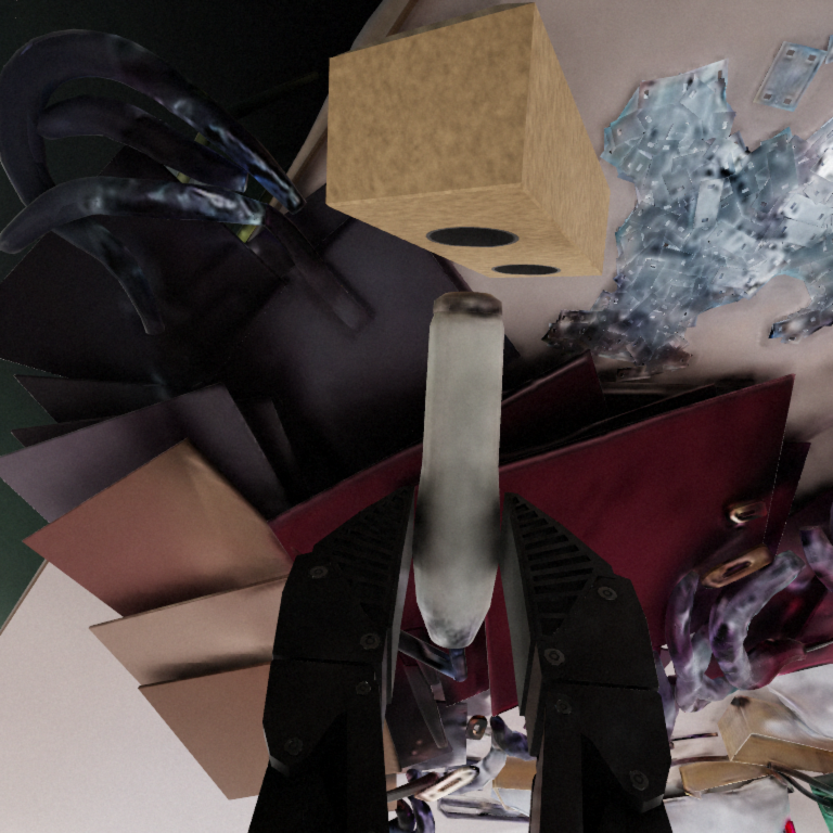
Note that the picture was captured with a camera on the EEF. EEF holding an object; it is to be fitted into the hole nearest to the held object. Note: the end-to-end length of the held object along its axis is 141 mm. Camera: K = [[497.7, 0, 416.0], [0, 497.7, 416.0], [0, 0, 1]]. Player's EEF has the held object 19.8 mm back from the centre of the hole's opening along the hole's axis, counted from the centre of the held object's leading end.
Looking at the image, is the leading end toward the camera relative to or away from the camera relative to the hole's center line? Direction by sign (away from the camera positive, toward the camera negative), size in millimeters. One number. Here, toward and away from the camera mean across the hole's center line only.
-7
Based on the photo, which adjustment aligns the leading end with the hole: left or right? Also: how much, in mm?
0 mm
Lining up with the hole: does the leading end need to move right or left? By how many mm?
0 mm
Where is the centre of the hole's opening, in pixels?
[471, 238]
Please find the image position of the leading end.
[468, 294]
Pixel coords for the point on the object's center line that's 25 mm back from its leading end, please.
[464, 369]
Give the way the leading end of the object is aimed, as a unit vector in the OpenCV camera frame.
[0.04, -0.99, -0.12]
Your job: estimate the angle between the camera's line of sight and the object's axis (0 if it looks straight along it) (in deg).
83
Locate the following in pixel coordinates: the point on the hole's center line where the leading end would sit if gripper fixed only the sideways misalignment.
[468, 296]
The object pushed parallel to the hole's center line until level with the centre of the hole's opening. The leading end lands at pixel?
[472, 233]
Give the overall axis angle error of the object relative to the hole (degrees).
1
